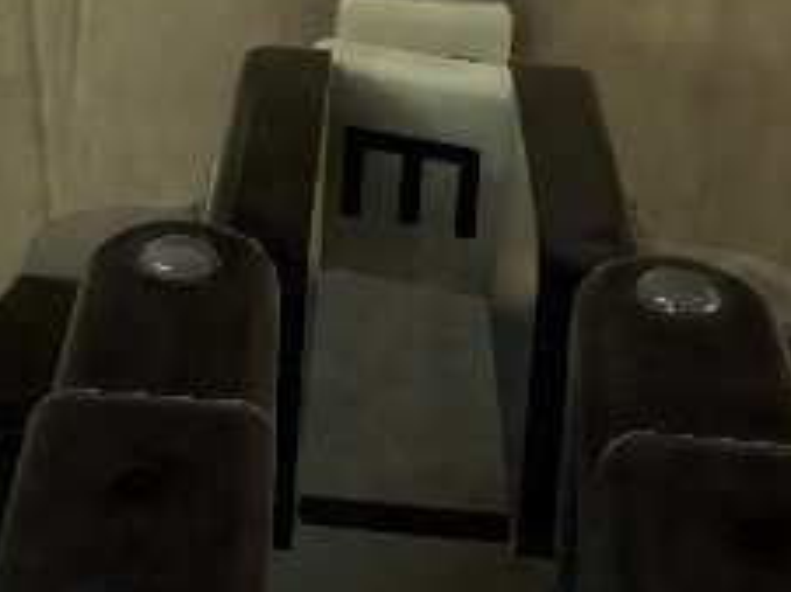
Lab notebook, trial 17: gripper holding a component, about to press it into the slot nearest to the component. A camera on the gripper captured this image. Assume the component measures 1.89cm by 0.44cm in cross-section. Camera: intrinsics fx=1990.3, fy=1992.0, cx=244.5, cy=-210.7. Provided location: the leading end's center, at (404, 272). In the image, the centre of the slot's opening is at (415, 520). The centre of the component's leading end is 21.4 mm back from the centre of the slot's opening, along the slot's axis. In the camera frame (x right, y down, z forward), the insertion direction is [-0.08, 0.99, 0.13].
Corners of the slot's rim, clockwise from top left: (299, 494), (529, 516), (535, 546), (298, 524)
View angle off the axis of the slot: 63.0°
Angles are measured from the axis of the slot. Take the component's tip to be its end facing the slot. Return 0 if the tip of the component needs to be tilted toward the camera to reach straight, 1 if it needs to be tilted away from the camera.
0
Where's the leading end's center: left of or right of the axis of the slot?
Left
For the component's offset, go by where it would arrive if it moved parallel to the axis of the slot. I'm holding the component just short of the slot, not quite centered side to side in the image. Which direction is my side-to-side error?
Leftward.
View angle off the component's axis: 59.9°
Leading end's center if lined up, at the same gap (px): (437, 276)
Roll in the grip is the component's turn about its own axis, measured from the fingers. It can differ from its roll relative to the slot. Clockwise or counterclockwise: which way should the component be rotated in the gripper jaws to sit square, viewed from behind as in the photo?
Counterclockwise
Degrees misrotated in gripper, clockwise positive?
+12.5°
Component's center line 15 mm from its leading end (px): (417, 107)
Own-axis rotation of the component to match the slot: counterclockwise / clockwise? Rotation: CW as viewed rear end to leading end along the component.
Counterclockwise
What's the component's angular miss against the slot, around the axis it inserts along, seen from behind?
13.5 degrees clockwise
